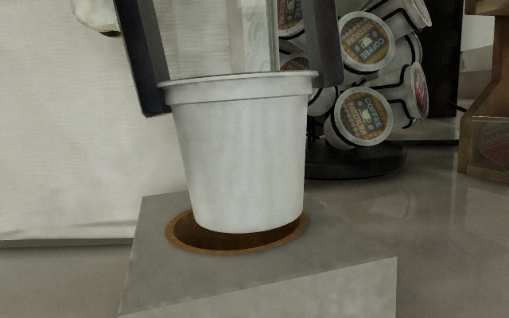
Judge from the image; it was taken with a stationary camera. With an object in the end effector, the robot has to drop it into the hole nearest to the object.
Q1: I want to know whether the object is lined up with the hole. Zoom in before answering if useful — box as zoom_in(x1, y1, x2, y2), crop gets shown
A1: zoom_in(110, 20, 400, 310)
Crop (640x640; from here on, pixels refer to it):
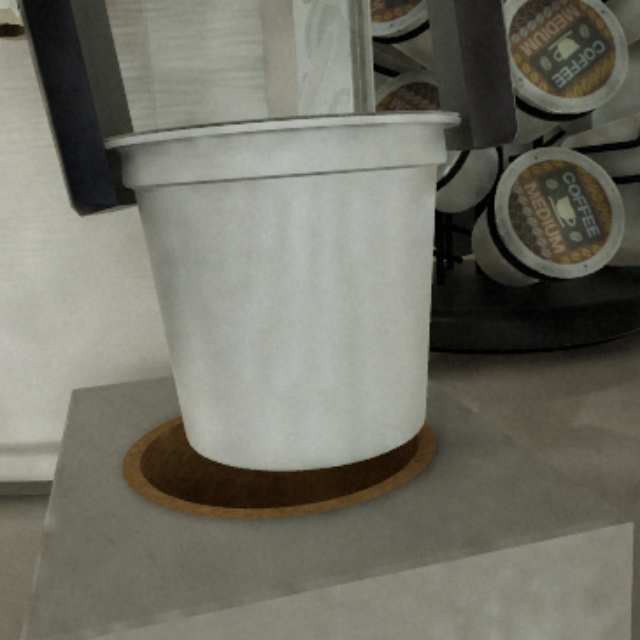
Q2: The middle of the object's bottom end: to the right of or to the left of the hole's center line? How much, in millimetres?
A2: 4.3 mm right
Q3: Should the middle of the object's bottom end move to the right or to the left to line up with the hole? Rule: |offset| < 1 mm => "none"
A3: Left
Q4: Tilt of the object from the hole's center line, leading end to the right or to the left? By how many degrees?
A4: 1° right
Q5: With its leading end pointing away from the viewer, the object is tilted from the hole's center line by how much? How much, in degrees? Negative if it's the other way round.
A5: -1
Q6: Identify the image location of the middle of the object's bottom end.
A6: (306, 425)
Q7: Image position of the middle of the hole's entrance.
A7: (280, 443)
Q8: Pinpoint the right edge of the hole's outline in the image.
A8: (416, 431)
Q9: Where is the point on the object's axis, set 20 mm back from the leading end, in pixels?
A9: (296, 299)
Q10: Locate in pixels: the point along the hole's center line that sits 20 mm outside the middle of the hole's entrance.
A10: (270, 319)
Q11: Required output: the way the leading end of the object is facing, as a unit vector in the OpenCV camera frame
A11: [0.07, 0.98, 0.18]
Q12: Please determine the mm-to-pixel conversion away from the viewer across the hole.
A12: 2.4
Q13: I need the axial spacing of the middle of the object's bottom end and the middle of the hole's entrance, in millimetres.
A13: 3.0
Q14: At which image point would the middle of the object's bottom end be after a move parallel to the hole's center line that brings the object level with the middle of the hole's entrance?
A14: (307, 443)
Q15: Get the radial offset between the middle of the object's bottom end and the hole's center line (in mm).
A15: 4.4
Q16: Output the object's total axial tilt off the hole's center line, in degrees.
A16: 2
